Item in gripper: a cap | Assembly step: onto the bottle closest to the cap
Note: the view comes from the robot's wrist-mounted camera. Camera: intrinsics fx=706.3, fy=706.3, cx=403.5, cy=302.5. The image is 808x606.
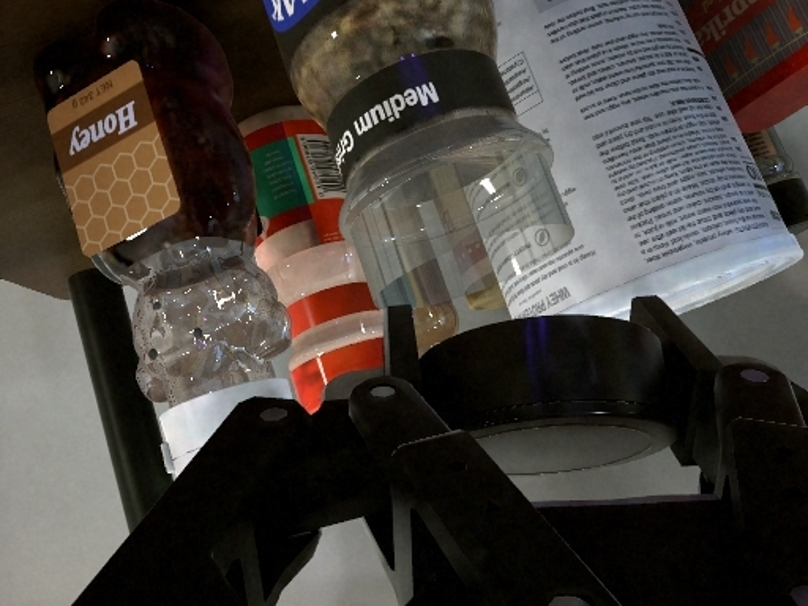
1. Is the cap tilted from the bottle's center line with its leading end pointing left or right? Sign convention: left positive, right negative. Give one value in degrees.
-13
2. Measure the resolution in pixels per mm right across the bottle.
4.3
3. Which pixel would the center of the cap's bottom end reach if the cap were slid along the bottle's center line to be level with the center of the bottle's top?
(470, 192)
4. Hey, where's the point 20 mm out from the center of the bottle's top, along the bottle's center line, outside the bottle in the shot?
(478, 282)
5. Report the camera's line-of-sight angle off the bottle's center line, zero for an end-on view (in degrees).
71°
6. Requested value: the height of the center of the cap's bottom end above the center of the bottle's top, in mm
42 mm
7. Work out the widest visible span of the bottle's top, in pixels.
227 px
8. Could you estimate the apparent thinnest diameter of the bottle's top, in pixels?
73 px
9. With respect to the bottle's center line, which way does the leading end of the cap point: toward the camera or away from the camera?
away
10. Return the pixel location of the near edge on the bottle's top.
(432, 163)
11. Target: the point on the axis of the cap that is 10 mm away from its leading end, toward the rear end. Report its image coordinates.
(540, 408)
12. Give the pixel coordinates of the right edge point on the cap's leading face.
(660, 347)
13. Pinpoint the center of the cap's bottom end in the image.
(534, 363)
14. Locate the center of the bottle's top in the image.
(449, 203)
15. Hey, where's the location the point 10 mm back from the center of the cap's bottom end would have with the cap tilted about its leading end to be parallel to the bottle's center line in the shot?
(551, 408)
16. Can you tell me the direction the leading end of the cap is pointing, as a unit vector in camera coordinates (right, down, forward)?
[-0.04, -0.90, 0.43]
